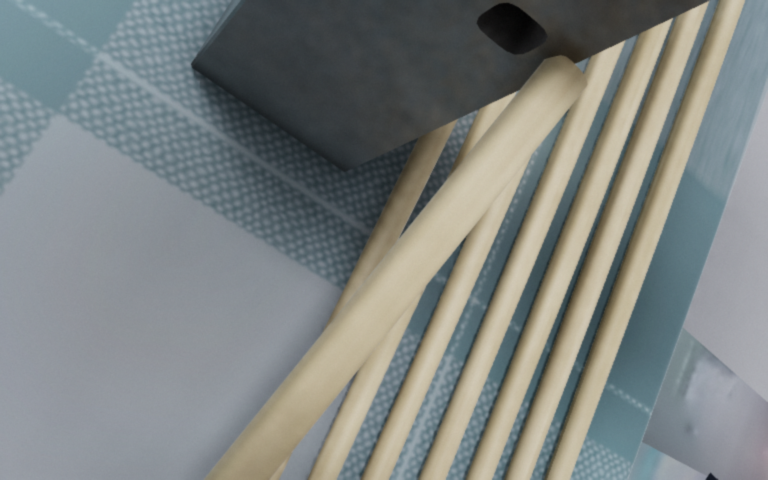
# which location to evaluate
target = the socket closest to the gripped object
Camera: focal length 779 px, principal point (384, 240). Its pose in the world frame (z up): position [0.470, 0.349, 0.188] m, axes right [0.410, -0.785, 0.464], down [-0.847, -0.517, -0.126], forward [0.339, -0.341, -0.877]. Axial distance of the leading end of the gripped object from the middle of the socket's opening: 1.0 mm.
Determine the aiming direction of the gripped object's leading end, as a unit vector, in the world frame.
[0.95, -0.14, 0.28]
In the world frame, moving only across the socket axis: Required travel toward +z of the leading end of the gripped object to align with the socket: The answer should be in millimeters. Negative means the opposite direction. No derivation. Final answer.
-2
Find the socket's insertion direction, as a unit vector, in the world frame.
[1.00, 0.00, 0.00]
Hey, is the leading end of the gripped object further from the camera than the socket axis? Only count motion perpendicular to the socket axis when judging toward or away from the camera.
yes
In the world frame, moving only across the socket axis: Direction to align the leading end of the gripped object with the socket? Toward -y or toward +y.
+y
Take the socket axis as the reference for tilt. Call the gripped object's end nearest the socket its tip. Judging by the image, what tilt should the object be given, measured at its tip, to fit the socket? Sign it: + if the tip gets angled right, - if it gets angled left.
-14°
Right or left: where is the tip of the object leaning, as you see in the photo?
right
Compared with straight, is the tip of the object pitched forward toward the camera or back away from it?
The tip is pitched forward toward the camera.
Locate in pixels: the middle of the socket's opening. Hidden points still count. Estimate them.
(511, 29)
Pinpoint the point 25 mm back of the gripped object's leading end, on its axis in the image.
(445, 220)
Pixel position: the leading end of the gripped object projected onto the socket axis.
(508, 35)
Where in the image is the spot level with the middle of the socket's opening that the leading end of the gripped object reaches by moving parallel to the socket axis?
(570, 63)
